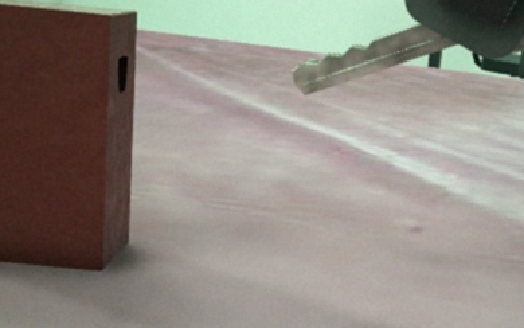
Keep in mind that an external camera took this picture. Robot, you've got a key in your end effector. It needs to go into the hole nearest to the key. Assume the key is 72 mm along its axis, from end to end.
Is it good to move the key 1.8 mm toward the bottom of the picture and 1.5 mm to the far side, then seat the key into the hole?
No. Swing the key's tail end 23° toward the bottom of the picture and 16° to the far side, pivoting on its leading end. Then make that move, and guide it straight in.
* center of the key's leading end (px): (297, 82)
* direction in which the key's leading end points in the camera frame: [-0.92, 0.29, 0.25]
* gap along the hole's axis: 34.9 mm
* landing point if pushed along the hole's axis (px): (121, 65)
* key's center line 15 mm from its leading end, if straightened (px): (372, 89)
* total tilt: 28°
